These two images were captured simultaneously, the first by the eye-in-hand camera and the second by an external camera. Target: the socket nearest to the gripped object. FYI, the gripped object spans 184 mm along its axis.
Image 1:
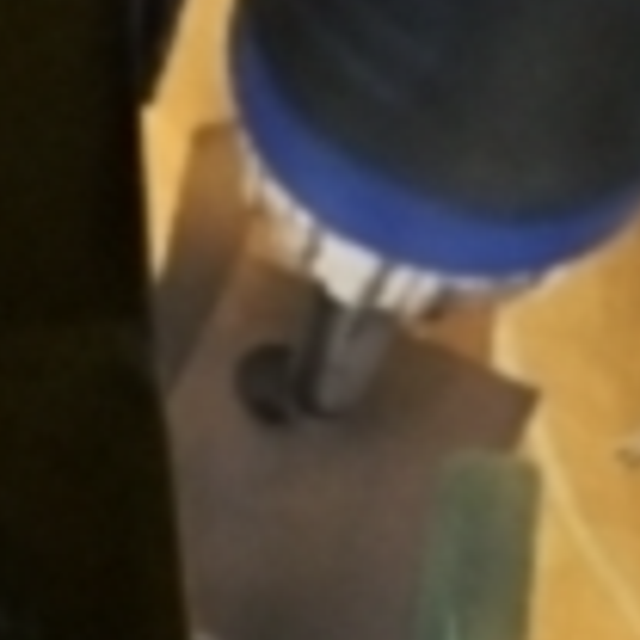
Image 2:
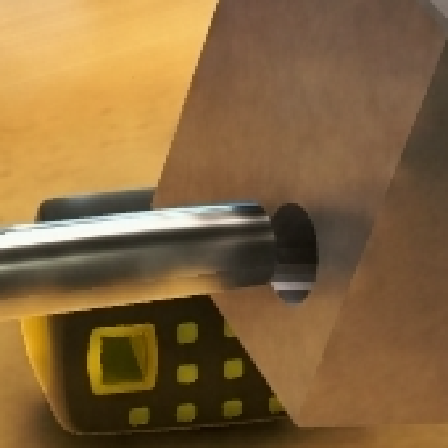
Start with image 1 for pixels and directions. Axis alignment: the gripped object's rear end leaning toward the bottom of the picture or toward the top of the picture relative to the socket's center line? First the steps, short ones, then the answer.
Leading end at [323, 385]
50 mm back along its center line: [405, 200]
If it were straight, that would be at [375, 267]
The difference has a component of 70.4 px toward the top of the picture
At about 11.61 px/mm, that's 70.4 / 11.61 = 6.1 mm
Its rear end leans asin(6.1 / 50) = 7° that way, so its leading end points toward the bottom of the picture
=> up

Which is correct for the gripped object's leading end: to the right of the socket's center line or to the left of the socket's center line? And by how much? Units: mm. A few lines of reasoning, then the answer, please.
Leading end at [323, 385], socket at [276, 385]
Gap along the axis ≈ 0.7 mm
Pushed straight in, it lands at [323, 387]
Its miss has a component of 46.6 px to the right
Scale that way ≈ 9.38 px/mm
Offset = 46.6 / 9.38 = 5.0 mm
=> 5.0 mm right

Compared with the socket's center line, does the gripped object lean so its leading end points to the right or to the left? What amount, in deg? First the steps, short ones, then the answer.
Leading end at [323, 385]
50 mm back along its center line: [405, 200]
If it were straight, that would be at [375, 267]
The difference has a component of 28.0 px to the right
At about 12.15 px/mm, that's 28.0 / 12.15 = 2.3 mm
Its rear end leans asin(2.3 / 50) = 3° that way, so its leading end points to the left
=> 3 degrees left
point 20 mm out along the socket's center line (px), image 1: [288, 345]
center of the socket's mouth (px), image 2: [291, 253]
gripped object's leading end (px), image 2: [257, 243]
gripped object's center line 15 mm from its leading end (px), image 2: [106, 258]
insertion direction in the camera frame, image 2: [0.89, 0.02, 0.46]
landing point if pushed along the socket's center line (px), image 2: [264, 243]

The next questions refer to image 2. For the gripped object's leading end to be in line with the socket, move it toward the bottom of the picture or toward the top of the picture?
down

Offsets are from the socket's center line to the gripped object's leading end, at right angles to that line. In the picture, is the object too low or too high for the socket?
It's too high in the picture.
